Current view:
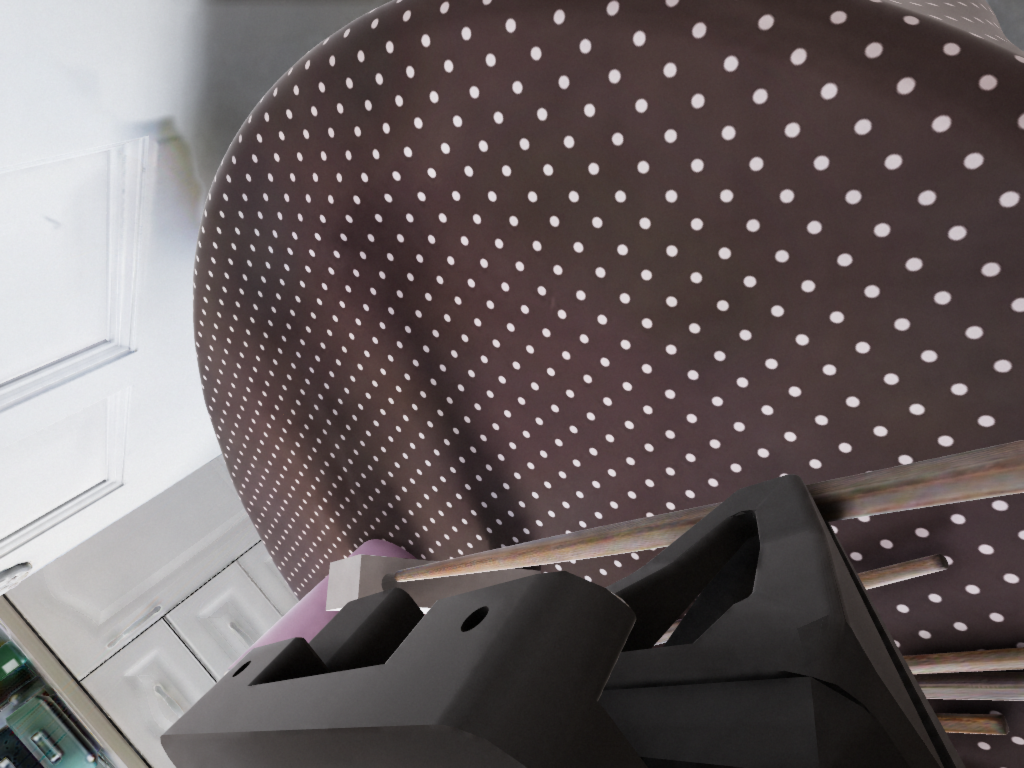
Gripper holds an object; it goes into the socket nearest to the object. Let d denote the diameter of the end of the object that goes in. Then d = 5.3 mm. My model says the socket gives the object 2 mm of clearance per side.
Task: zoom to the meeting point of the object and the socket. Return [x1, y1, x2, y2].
[360, 520, 460, 620]
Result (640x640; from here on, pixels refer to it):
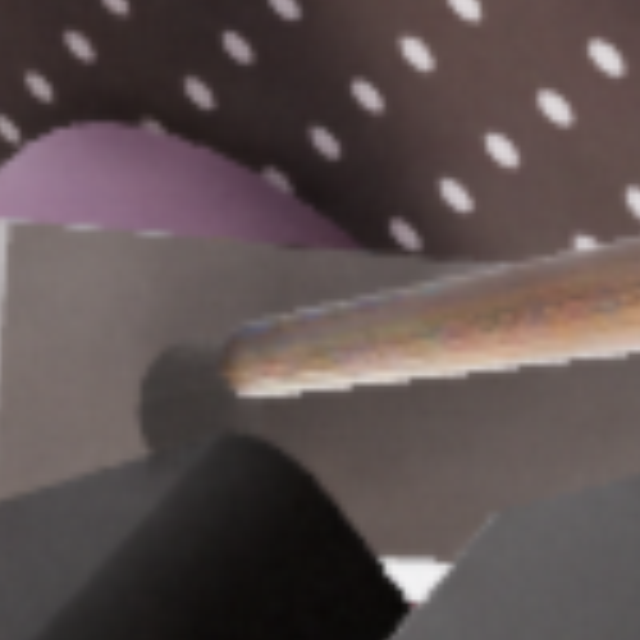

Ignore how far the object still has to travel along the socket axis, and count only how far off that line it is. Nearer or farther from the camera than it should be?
farther

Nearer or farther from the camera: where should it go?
nearer

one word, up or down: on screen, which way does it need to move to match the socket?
down

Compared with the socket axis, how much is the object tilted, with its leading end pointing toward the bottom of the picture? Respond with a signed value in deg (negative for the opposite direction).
-1

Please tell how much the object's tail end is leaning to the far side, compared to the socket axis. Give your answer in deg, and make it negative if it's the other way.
-4
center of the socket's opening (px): [200, 408]
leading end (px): [249, 359]
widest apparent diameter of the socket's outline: 146 px
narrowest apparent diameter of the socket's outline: 124 px
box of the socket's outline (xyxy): [137, 336, 261, 481]
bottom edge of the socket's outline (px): [210, 480]
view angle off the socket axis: 29°
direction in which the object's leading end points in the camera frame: [-0.58, 0.31, 0.76]
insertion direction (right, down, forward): [-0.63, 0.32, 0.71]
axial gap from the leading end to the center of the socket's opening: 0.4 cm
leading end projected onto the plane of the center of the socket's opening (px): [220, 365]
